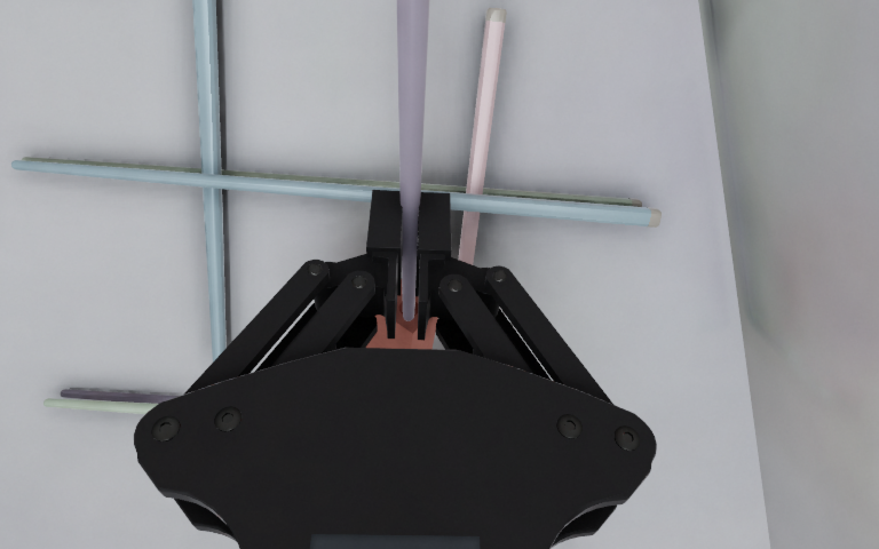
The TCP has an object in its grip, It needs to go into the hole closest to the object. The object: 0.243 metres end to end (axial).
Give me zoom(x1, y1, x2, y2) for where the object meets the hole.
zoom(330, 260, 450, 380)
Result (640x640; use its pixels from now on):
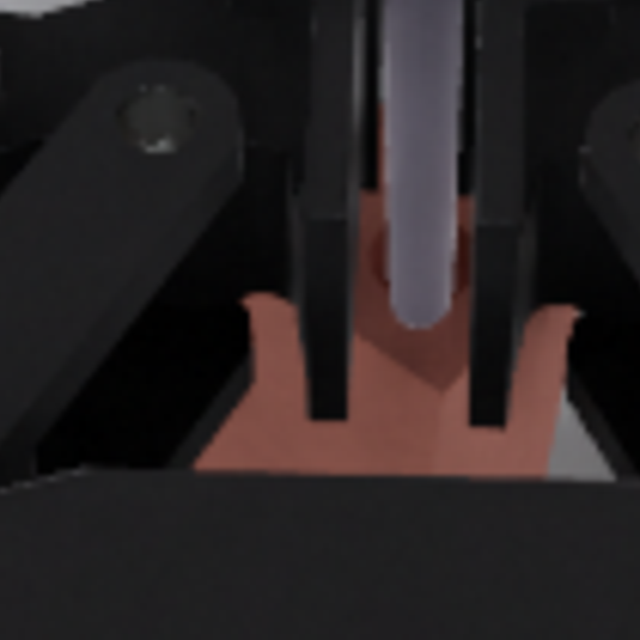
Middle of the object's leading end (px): (420, 311)
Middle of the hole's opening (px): (423, 257)
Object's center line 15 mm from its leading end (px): (422, 156)
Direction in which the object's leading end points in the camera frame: [-0.05, 0.63, 0.78]
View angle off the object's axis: 35°
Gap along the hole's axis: 2.1 mm
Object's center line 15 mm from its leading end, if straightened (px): (440, 156)
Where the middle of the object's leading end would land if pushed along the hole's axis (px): (417, 331)
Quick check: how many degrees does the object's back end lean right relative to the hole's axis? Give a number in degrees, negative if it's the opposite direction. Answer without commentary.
-4
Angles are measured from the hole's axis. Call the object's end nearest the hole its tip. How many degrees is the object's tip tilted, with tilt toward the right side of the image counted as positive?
4°
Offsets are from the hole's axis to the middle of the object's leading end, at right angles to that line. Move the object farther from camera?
Yes
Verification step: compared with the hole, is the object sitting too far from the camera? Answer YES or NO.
NO
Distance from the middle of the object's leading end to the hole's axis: 5.4 mm
